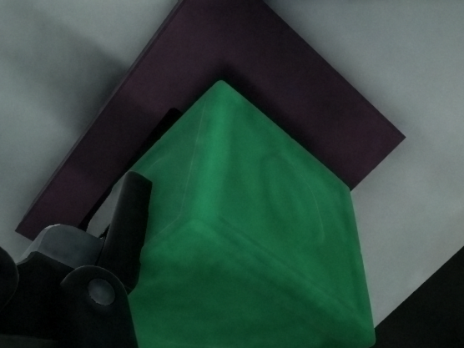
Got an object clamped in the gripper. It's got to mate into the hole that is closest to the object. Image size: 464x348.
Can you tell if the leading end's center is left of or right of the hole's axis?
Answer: right

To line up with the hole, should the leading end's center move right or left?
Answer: left

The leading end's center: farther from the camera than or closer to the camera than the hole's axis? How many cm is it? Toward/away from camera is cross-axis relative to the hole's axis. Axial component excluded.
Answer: closer, 1.6 cm

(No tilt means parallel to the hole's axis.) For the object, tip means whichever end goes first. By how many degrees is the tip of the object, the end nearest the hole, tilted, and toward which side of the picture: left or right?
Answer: 12° to the right

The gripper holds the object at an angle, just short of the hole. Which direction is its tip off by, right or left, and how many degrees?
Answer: Right, 12 degrees

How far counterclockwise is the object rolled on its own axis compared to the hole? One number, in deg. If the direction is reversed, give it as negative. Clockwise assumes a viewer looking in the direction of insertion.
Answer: -1

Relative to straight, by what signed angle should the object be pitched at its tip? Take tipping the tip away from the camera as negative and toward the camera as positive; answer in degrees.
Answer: -14°
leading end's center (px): [227, 185]
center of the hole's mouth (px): [187, 217]
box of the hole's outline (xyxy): [73, 104, 300, 305]
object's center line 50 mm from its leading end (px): [211, 324]
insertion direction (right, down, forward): [-0.08, -0.45, 0.89]
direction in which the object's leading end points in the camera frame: [0.10, -0.67, 0.73]
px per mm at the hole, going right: 2.8
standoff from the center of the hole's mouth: 1.2 cm
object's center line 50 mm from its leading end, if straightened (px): [252, 283]
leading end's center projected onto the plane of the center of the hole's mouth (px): [224, 170]
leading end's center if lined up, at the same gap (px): [188, 234]
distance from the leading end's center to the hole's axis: 2.2 cm
